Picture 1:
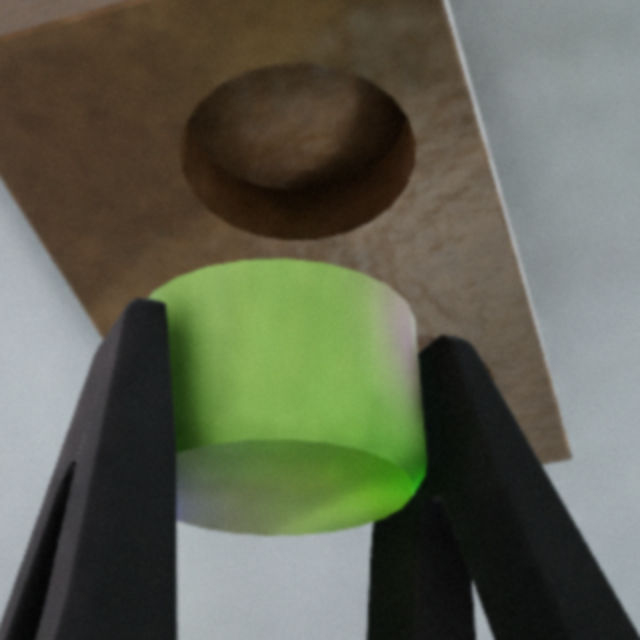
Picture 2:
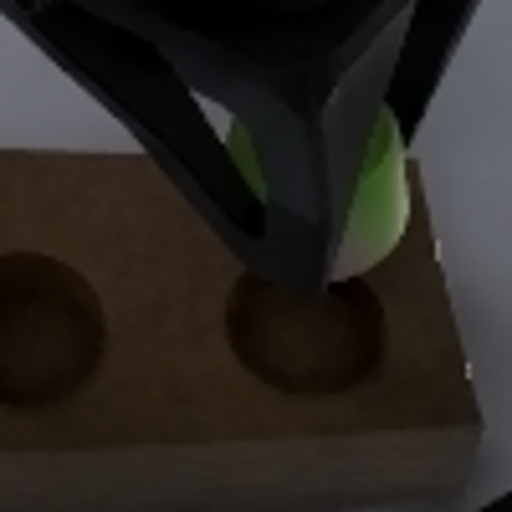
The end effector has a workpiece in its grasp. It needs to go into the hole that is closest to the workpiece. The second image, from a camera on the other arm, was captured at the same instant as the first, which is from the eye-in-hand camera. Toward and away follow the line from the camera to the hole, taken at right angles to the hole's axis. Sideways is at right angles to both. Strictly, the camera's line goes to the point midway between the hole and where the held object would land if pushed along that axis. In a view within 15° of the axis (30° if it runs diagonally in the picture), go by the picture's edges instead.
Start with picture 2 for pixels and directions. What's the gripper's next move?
Swing the workpiece's back end 12.9 degrees right, pivoting on its leading end. Shift the workpiece 2.8 mm to the near side. Then push it straight in.
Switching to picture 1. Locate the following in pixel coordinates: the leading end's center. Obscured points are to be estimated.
(275, 330)
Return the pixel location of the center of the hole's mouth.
(297, 157)
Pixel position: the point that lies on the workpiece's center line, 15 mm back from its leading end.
(275, 471)
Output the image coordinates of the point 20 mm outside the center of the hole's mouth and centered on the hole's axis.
(299, 273)
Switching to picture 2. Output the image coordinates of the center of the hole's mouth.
(305, 321)
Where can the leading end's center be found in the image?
(320, 209)
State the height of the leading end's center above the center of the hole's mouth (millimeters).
28.1 mm
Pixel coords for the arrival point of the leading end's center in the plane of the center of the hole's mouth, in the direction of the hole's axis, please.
(308, 308)
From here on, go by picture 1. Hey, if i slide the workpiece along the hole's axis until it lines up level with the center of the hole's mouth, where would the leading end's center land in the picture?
(276, 156)
